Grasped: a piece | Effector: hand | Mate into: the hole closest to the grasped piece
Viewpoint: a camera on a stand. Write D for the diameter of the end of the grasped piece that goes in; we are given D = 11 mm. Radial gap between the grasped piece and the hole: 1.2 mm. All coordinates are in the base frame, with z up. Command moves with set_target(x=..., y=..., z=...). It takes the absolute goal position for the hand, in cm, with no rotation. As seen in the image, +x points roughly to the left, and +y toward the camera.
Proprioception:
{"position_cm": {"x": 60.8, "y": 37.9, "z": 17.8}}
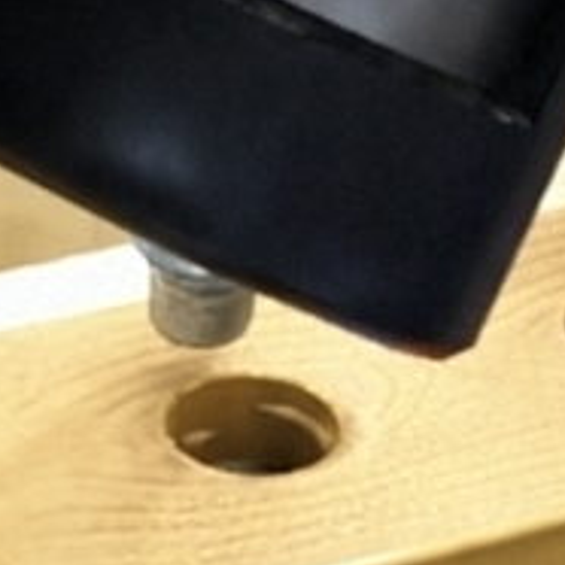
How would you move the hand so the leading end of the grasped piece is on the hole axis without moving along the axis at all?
set_target(x=60.5, y=38.7, z=17.8)
